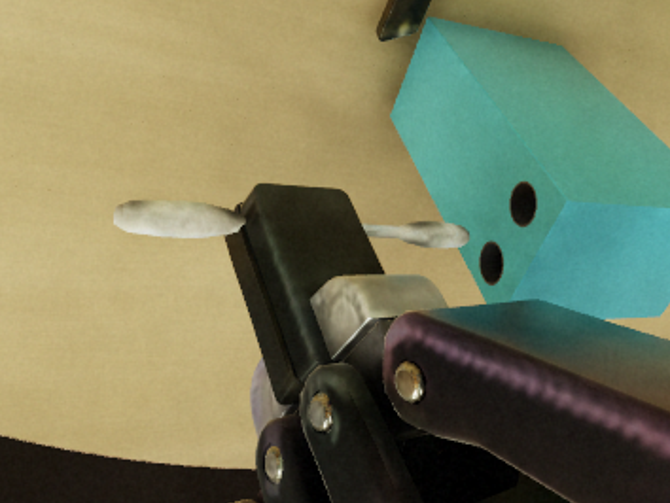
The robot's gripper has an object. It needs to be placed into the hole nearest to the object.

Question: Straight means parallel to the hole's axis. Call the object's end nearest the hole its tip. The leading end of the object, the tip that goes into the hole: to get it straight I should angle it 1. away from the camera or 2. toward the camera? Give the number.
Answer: 2
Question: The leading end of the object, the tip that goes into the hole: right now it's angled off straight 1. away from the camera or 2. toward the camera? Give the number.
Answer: 1
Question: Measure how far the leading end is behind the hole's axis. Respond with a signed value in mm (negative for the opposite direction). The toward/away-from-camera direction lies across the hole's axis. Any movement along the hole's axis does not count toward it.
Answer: 1.7
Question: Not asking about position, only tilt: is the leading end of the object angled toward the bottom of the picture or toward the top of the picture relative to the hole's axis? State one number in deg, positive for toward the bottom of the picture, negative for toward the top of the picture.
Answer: 0.8
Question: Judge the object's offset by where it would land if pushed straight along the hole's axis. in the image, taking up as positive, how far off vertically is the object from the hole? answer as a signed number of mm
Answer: +6.3 mm
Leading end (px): (466,236)
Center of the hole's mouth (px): (491,263)
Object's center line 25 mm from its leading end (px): (388,231)
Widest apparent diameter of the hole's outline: 40 px
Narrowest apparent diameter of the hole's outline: 22 px
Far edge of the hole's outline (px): (480,262)
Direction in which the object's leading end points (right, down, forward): [0.72, 0.16, 0.68]
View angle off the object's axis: 43.4°
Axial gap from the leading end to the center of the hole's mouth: 6.2 mm
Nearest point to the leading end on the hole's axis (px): (470,262)
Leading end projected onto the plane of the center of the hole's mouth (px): (487,237)
